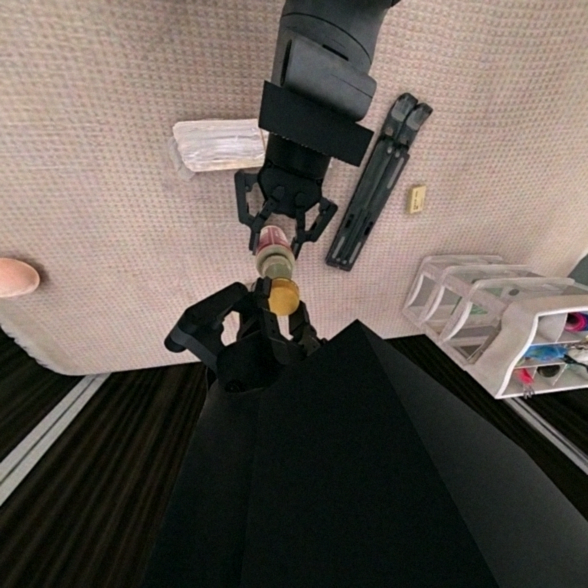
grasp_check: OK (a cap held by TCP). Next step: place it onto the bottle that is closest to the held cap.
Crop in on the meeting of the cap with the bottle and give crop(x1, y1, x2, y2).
crop(220, 240, 320, 340)
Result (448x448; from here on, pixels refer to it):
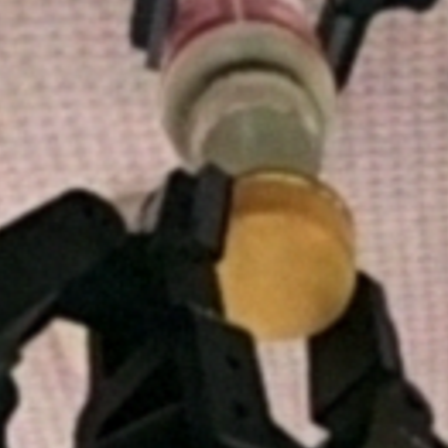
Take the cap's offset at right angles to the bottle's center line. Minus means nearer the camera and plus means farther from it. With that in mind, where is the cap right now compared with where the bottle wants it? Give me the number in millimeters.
+11.2 mm
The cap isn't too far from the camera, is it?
Yes, it is.
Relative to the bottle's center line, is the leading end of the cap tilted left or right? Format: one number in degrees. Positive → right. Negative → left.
10
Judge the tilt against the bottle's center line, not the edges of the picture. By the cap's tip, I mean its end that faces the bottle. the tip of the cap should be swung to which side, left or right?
left
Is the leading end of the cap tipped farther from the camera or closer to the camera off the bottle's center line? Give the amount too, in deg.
5° closer
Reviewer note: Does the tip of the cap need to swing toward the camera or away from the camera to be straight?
The tip needs to swing 5° away from the camera.
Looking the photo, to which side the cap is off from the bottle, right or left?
Right
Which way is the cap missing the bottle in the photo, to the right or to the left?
It's missing it to the right.
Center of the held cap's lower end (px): (276, 236)
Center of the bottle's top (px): (258, 162)
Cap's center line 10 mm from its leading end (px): (273, 261)
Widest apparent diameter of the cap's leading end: 162 px
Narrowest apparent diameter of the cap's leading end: 130 px
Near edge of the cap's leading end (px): (265, 167)
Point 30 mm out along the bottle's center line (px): (265, 218)
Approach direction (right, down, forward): [-0.13, -0.51, 0.85]
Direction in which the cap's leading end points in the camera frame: [0.03, -0.59, 0.80]
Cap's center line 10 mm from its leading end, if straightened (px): (279, 257)
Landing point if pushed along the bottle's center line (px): (270, 199)
